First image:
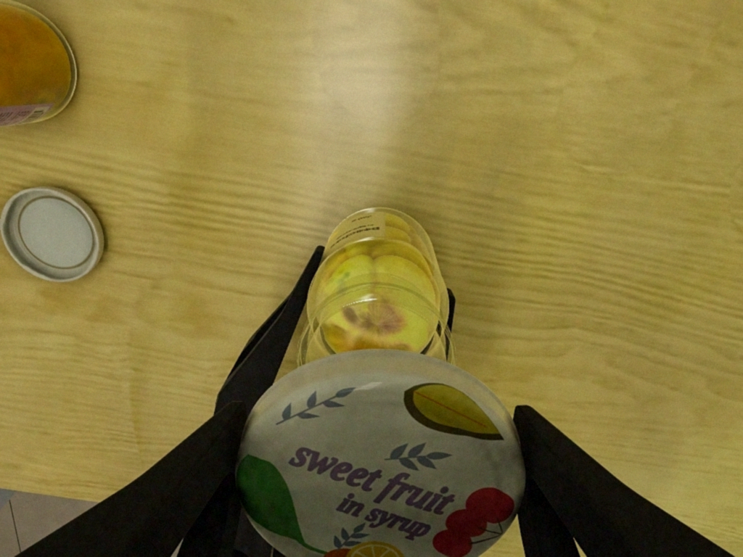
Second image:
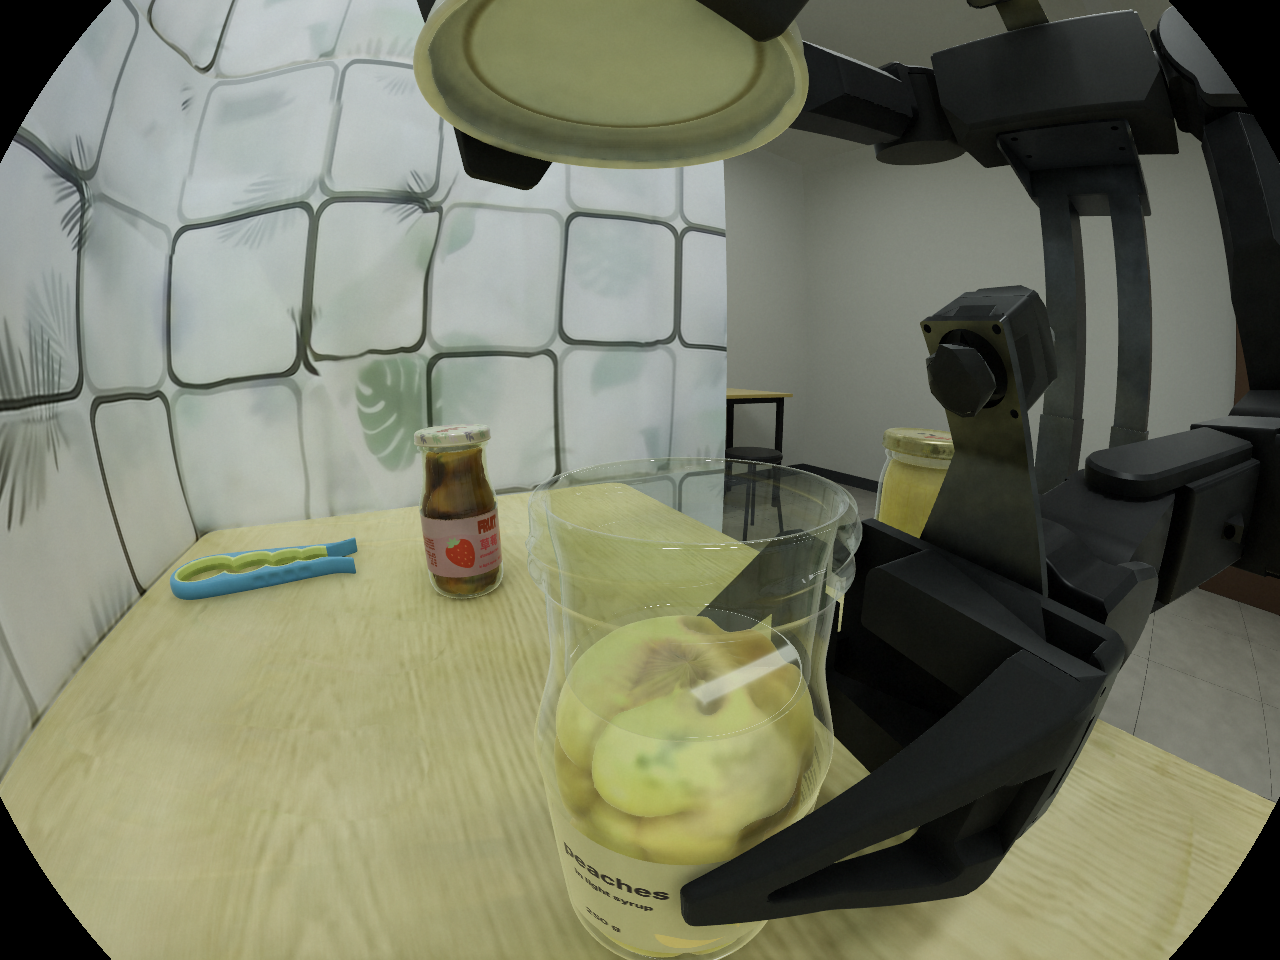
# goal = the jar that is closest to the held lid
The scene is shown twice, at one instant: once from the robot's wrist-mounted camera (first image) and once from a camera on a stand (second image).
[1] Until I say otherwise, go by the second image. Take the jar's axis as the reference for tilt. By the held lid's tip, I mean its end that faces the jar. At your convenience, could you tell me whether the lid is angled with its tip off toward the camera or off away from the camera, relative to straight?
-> Toward
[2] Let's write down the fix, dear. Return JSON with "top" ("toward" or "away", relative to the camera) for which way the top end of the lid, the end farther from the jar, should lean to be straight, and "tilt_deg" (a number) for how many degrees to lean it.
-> {"top": "toward", "tilt_deg": 3}
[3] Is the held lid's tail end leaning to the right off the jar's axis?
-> yes
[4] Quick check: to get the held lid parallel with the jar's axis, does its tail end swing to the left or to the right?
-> left
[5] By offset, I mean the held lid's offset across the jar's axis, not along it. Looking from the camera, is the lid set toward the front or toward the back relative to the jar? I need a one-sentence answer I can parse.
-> It is set toward the front.
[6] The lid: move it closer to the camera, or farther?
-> Farther
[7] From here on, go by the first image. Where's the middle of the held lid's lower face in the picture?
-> (379, 462)
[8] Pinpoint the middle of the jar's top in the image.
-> (375, 369)
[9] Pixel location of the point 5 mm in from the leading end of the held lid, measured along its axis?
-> (379, 480)
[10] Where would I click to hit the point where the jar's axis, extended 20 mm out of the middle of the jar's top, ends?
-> (374, 404)
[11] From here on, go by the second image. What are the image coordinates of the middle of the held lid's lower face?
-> (607, 93)
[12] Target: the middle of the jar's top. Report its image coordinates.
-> (693, 486)
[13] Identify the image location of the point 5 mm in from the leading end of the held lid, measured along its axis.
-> (610, 70)
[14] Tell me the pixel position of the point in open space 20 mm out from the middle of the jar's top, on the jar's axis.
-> (695, 363)
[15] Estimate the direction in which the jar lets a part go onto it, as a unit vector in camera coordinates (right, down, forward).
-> [0.01, 0.97, 0.23]
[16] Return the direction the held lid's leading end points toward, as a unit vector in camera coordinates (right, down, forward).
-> [-0.07, 0.98, 0.18]
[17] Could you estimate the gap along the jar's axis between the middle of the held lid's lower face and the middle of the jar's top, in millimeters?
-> 63.2
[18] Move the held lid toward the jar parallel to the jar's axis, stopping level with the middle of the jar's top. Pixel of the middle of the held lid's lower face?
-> (609, 499)
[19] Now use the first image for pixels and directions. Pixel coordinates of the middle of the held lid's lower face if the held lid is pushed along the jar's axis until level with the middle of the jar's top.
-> (381, 329)
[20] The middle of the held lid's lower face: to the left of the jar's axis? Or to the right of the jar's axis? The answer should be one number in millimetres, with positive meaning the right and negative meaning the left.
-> 1.5
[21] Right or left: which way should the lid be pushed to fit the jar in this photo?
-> It should be pushed to the left.
